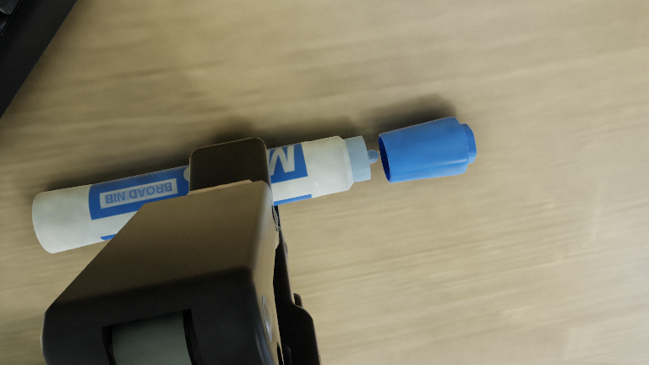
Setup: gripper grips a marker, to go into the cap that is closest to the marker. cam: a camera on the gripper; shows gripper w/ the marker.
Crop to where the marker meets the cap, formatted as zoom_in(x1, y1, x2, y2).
zoom_in(250, 70, 430, 250)
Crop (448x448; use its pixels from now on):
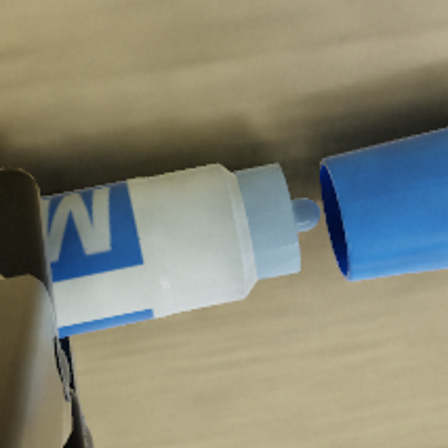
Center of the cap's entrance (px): (334, 220)
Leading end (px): (319, 210)
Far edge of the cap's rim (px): (326, 222)
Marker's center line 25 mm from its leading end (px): (121, 250)
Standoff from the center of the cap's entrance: 1.5 mm
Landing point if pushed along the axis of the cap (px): (332, 208)
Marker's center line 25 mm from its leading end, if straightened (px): (121, 252)
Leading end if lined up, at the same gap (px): (322, 223)
